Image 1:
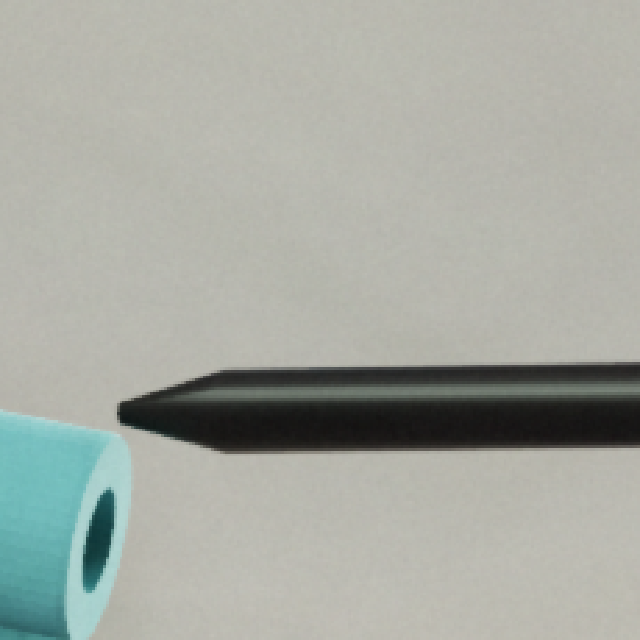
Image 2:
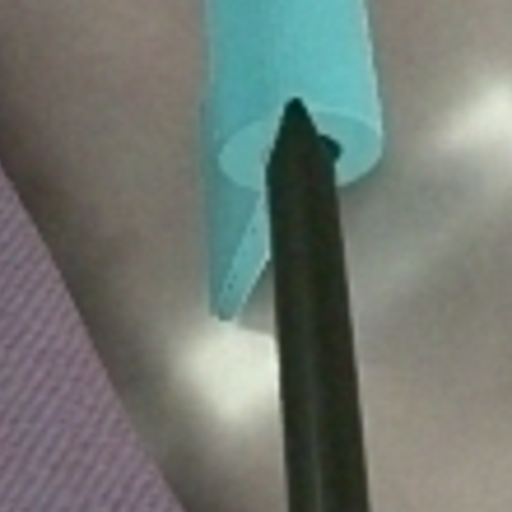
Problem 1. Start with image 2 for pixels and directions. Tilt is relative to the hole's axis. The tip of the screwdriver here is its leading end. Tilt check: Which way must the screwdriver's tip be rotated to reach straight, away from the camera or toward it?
The tip must be rotated 12° toward the camera.
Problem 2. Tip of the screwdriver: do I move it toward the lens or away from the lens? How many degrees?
Toward the lens, 12°
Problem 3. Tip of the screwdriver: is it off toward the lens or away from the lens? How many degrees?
Away from the lens, 12°
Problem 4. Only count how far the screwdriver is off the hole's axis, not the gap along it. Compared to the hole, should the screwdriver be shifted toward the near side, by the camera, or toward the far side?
Toward the far side, 8.5 mm.
